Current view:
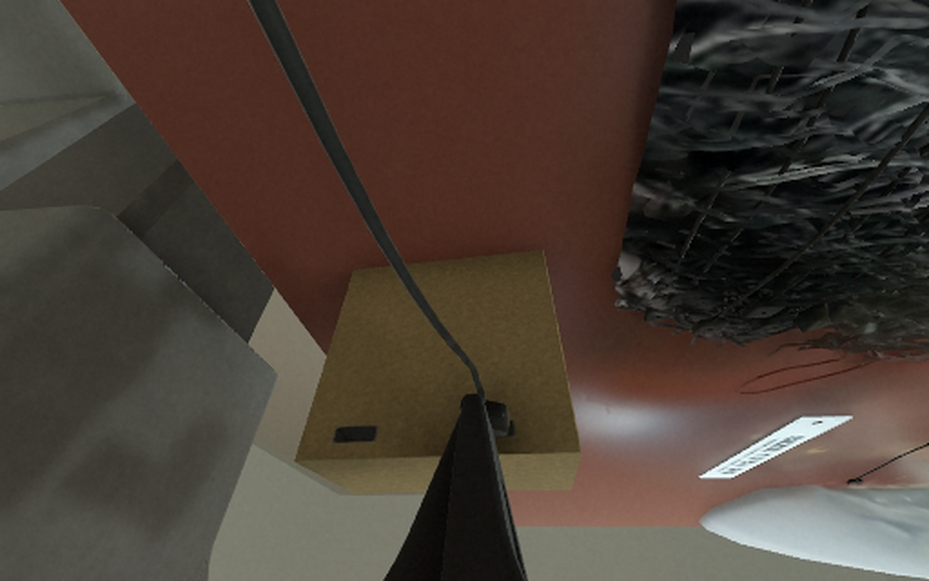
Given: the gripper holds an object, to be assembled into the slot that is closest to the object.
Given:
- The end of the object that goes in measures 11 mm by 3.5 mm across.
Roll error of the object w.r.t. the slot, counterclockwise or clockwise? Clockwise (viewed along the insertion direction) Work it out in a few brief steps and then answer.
Across its leading end, its midline runs from [467, 417] to [509, 427]
Matched to the slot, that would run from [466, 423] to [510, 421]
So it's rolled about 15° clockwise
=> clockwise
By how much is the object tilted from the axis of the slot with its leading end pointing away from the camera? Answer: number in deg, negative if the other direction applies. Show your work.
If it were straight, the object would be seen about 21° from end-on
It's seen about 21° from end-on
Its back end leans 21 - 21 = 0°
=> 0
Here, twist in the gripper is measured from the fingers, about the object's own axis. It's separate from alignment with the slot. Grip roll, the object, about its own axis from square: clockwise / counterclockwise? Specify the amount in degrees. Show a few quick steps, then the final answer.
Across its leading end, its midline runs from [467, 417] to [509, 427]
Square in the fingers, that would run from [466, 424] to [510, 421]
So it's rolled about 17° clockwise
=> 17° clockwise
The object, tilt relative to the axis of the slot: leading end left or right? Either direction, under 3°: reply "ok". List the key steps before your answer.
Leading end at [488, 422]
50 mm back along its center line: [445, 296]
If it were straight, that would be at [449, 294]
The difference has a component of 4.6 px left
At about 7.1 px/mm, that's 4.6 / 7.1 = 0.6 mm
Its back end leans asin(0.6 / 50) = 1° that way, so its leading end points right
=> ok
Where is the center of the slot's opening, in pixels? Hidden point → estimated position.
[490, 428]
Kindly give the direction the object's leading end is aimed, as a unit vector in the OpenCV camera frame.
[0.17, 0.64, 0.75]
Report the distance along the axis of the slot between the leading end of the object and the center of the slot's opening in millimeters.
4.0 mm
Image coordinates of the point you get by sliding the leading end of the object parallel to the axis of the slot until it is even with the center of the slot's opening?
[490, 428]
